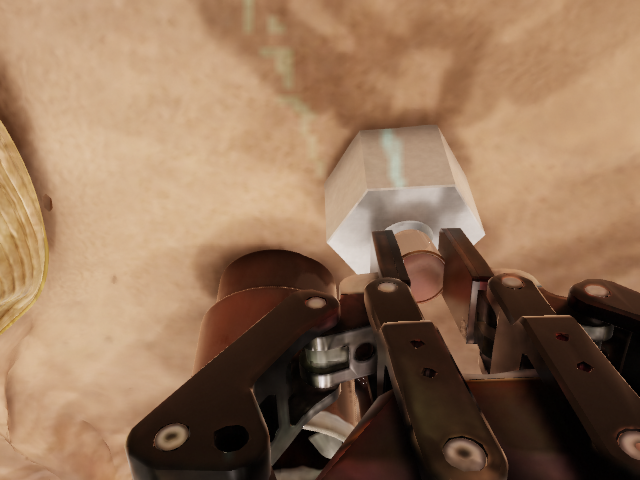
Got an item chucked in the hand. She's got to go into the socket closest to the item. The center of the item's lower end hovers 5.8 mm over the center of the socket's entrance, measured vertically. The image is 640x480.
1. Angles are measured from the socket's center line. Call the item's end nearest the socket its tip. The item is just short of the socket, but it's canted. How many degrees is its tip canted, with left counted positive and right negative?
+6.0°
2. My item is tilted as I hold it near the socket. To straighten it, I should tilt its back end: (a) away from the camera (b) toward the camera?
a
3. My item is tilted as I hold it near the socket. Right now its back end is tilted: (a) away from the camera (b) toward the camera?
b
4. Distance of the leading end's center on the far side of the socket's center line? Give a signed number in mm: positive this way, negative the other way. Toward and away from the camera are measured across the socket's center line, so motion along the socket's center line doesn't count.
0.0
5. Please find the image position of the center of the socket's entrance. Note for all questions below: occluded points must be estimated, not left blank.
[405, 239]
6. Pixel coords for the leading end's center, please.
[407, 251]
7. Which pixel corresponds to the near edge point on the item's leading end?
[402, 228]
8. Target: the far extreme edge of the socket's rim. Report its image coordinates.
[408, 256]
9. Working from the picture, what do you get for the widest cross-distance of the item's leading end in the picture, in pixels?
51 px
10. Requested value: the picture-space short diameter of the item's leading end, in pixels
43 px
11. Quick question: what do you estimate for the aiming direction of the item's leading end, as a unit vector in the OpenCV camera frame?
[-0.03, -0.42, 0.91]
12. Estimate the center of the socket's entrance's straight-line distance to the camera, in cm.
18.8 cm
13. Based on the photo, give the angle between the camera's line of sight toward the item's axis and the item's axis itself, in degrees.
28.5°
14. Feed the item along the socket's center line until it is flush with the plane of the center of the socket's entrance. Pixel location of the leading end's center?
[405, 239]
